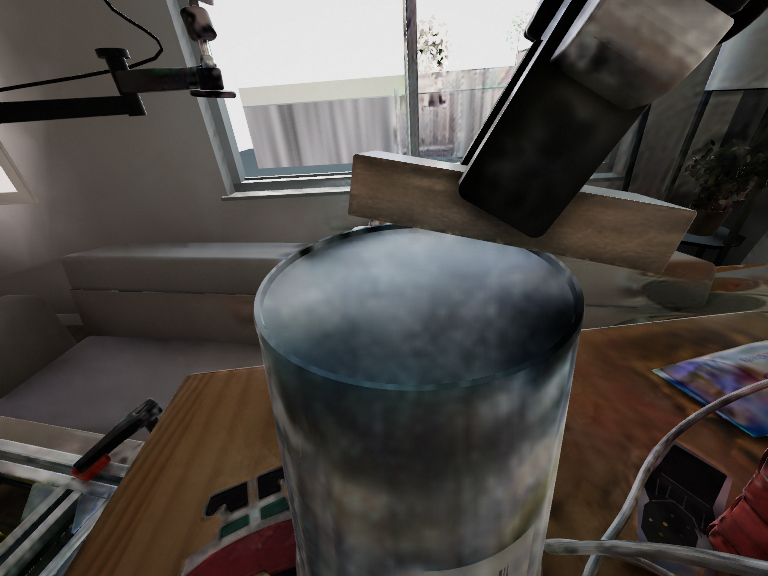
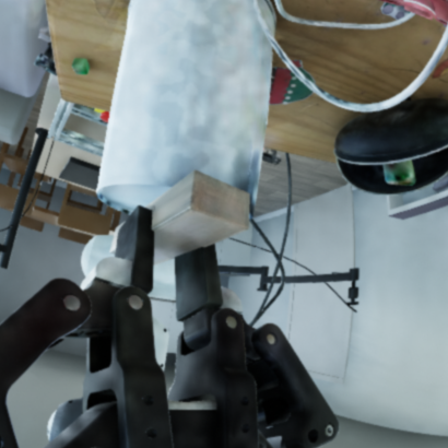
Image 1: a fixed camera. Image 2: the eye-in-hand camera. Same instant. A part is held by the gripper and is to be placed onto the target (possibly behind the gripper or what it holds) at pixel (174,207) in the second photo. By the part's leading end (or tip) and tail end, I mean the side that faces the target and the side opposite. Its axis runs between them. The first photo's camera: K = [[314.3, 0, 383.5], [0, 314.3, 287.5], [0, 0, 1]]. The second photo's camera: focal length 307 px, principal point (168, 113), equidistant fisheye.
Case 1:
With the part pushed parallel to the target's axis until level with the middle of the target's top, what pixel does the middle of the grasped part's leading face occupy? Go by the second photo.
(174, 194)

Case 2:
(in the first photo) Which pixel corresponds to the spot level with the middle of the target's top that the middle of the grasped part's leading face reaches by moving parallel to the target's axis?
(487, 261)

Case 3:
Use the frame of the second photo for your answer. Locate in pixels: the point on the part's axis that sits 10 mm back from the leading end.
(167, 235)

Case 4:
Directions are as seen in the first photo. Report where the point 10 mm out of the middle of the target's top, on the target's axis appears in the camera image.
(410, 244)

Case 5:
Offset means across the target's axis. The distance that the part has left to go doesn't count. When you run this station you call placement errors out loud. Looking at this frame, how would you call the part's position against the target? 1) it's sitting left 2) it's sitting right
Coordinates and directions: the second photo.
1

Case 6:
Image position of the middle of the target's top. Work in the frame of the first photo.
(411, 278)

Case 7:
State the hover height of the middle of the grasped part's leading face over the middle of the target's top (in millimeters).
9.5

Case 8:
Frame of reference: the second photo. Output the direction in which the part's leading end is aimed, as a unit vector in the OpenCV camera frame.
[0.16, -0.71, 0.68]

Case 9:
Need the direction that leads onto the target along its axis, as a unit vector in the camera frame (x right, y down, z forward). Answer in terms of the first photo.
[0.07, 0.86, 0.51]

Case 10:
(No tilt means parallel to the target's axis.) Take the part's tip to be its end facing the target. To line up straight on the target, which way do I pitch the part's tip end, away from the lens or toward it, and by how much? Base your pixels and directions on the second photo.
Toward the lens, 12°

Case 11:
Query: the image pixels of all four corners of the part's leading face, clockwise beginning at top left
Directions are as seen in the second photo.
(115, 227), (195, 168), (250, 192), (156, 241)

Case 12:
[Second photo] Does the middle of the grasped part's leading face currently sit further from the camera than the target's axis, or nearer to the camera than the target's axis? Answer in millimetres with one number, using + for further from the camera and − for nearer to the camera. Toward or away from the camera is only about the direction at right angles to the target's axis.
-23.8

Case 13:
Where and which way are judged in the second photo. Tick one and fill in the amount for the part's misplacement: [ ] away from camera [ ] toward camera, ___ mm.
Toward camera, 23.8 mm

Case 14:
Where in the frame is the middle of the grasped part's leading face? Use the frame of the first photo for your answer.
(490, 230)

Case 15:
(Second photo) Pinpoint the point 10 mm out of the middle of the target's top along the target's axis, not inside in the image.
(171, 225)

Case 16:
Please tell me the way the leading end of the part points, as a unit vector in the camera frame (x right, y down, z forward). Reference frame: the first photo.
[-0.14, 0.88, 0.45]

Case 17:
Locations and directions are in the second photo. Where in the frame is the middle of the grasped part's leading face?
(171, 214)
